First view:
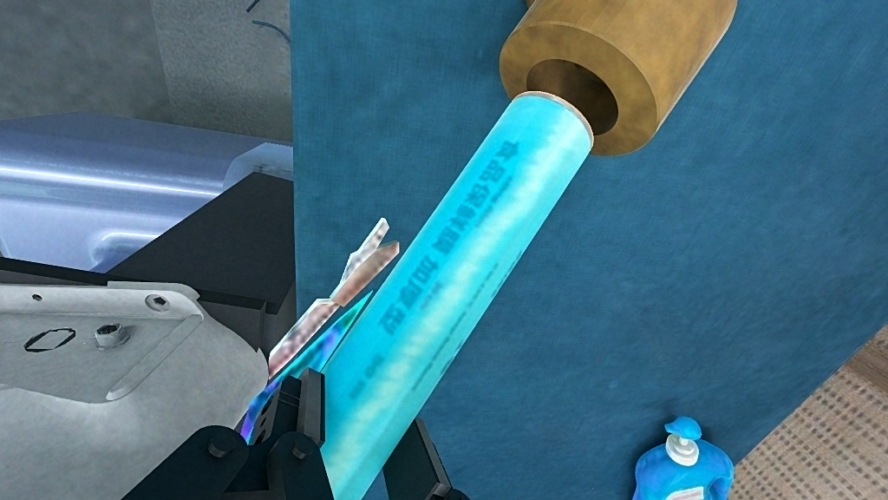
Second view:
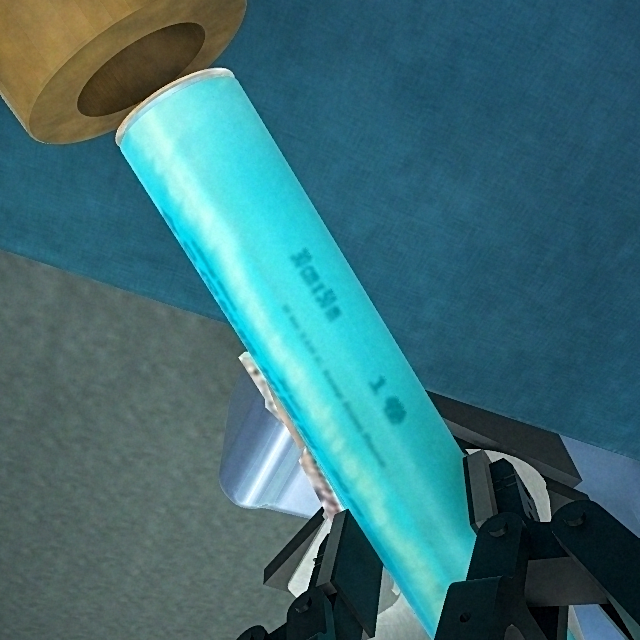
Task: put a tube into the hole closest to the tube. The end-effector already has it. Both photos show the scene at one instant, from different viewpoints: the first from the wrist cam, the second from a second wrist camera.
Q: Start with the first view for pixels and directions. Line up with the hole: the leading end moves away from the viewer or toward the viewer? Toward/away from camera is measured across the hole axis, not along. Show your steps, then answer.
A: The first view: leading end at [550, 125], hole at [569, 101]
The second view: leading end at [173, 106], hole at [143, 72]
Let g be the gap along the axis, d the offset away from the first view's camera, and s the offset to the right in the first view
s ≈ -0.3 mm
In the first view it looks 11.8 mm out along the axis: 0.84 g + 0.54 d = 11.8
In the second view it looks 1.9 mm across the axis (right is positive): 0.71 d + 0.7 s = 1.9
Solving: g = 12.1 mm, d = 3.0 mm
So: toward

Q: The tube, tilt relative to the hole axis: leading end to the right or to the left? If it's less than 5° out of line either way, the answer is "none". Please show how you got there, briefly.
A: Leading end at [550, 125]
50 mm back along its center line: [490, 214]
If it were straight, that would be at [487, 214]
The difference has a component of 2.0 px to the right
At about 2.25 px/mm, that's 2.0 / 2.25 = 0.9 mm
Its back end leans asin(0.9 / 50) = 1° that way, so its leading end points to the left
So: none

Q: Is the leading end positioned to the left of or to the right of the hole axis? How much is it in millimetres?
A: left, 0.3 mm

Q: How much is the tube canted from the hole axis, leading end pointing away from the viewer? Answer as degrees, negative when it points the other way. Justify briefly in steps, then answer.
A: If it were straight, the tube would be seen about 61° from end-on
It's seen about 57° from end-on
Its back end leans 61 - 57 = 4° toward the viewer, so its leading end points away from the viewer
So: 4

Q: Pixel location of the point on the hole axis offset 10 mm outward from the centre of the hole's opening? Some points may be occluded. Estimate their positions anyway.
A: [556, 119]

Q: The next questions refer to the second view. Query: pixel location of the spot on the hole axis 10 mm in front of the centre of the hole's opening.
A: [163, 101]

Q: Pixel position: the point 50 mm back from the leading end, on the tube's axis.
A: [260, 245]

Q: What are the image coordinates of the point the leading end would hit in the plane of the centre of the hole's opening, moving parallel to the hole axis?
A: [150, 71]

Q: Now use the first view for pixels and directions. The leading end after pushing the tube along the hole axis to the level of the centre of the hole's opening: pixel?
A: [566, 104]

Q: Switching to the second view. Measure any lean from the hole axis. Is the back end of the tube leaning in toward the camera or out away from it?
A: toward

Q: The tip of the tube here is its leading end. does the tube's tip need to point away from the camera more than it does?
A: no
